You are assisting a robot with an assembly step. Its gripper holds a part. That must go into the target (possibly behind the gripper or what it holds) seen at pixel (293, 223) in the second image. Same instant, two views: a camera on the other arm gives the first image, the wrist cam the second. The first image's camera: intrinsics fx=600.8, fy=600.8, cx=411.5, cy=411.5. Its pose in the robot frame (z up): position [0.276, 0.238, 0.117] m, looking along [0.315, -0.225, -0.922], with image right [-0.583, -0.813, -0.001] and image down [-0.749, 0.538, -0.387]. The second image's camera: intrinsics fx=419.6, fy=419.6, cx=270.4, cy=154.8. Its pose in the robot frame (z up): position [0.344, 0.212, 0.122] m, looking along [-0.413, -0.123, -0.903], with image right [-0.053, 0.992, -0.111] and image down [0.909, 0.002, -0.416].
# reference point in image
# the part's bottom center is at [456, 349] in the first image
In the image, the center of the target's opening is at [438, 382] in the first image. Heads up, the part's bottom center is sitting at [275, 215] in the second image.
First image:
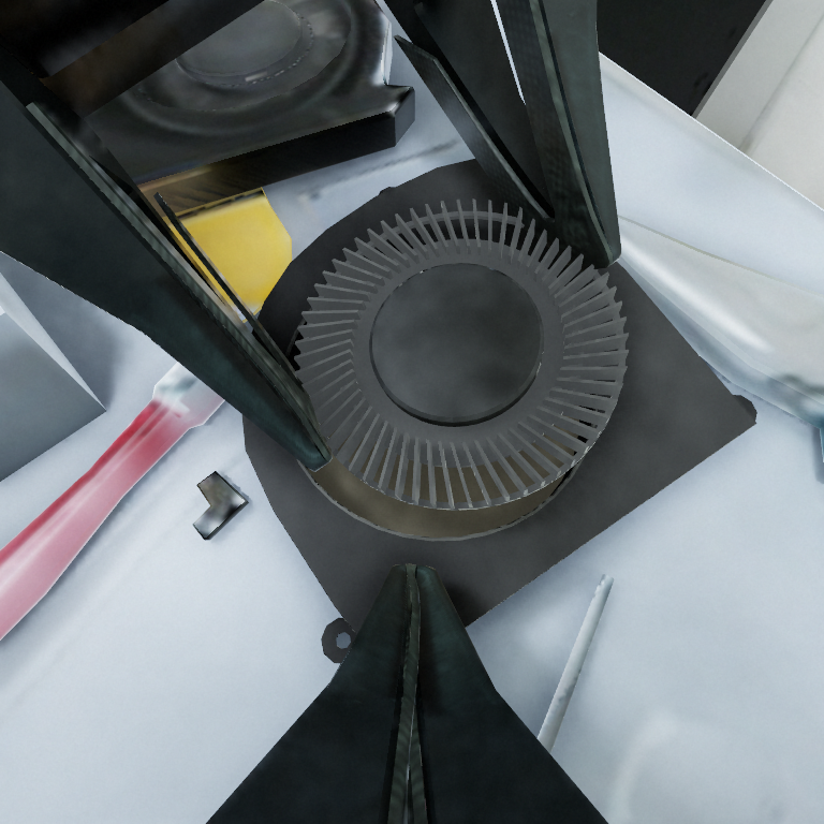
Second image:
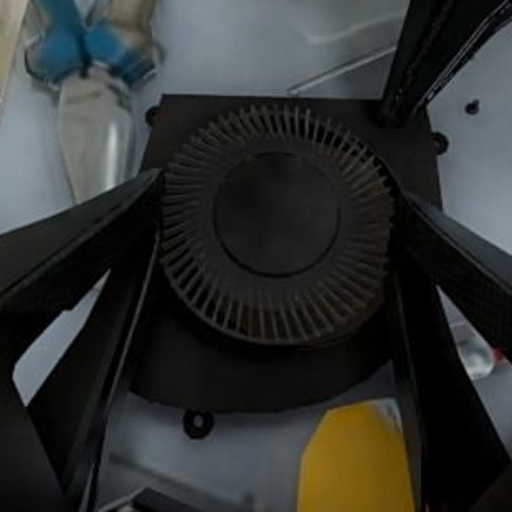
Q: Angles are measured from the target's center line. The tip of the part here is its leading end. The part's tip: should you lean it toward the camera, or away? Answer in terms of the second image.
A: toward
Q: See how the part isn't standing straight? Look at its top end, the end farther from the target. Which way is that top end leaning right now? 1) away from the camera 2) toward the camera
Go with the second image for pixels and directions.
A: 2
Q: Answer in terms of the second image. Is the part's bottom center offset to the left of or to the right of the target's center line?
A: left
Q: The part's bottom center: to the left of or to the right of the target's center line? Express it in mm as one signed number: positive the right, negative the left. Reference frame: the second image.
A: -4.1
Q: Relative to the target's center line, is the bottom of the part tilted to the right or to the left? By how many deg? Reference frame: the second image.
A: 8° left
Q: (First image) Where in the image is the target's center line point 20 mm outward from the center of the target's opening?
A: [442, 329]
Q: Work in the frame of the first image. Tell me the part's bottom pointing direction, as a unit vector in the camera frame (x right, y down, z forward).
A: [0.15, 0.32, 0.94]
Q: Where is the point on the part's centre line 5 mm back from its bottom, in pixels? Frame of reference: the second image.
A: [276, 210]
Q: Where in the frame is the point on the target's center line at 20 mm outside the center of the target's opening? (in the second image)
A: [288, 199]
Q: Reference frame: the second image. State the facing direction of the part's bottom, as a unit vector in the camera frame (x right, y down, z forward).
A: [-0.05, 0.38, 0.92]
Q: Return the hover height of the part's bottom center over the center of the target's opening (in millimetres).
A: 8.1
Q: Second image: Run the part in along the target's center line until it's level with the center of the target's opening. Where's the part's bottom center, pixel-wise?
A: [278, 224]
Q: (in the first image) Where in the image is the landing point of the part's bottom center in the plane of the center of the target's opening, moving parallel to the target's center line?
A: [454, 369]
